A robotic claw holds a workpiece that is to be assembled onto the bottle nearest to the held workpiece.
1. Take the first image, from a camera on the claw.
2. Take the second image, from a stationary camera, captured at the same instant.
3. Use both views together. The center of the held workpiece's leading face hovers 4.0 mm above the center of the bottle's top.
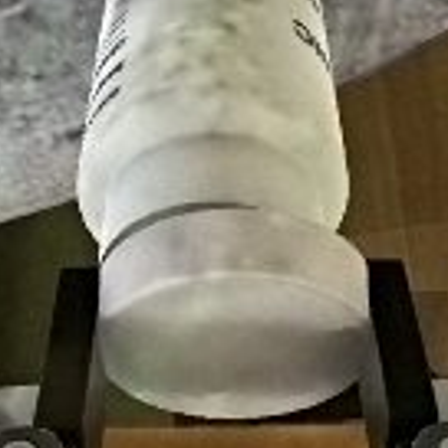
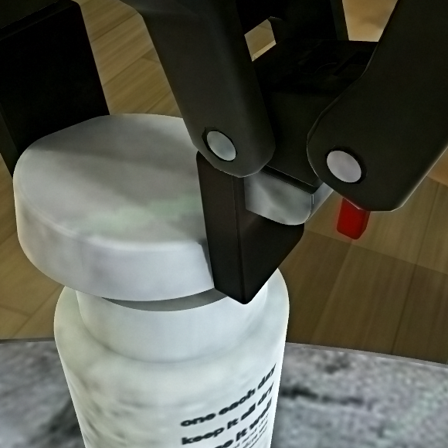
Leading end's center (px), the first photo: x=234, y=292
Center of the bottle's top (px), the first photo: x=213, y=285
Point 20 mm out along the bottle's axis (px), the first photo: x=212, y=376
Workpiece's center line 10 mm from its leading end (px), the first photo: x=234, y=342
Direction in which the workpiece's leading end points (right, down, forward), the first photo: [0.02, -0.81, 0.59]
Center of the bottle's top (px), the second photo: x=174, y=234
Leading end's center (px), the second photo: x=151, y=220
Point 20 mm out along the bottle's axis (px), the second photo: x=171, y=161
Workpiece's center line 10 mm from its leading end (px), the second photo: x=153, y=181
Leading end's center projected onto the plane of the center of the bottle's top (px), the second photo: x=152, y=234
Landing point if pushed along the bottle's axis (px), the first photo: x=233, y=275
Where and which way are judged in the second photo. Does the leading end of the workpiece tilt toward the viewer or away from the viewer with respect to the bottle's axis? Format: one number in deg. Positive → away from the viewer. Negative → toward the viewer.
-5
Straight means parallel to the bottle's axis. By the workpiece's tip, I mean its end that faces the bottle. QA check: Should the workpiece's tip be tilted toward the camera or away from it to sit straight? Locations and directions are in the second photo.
The tip should be tilted 5° away from the camera.
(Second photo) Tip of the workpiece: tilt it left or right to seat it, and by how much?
Right by 6°
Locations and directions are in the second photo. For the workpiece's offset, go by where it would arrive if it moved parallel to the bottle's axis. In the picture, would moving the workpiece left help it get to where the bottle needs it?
No
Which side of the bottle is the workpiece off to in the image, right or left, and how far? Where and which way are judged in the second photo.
Left, 4.3 mm
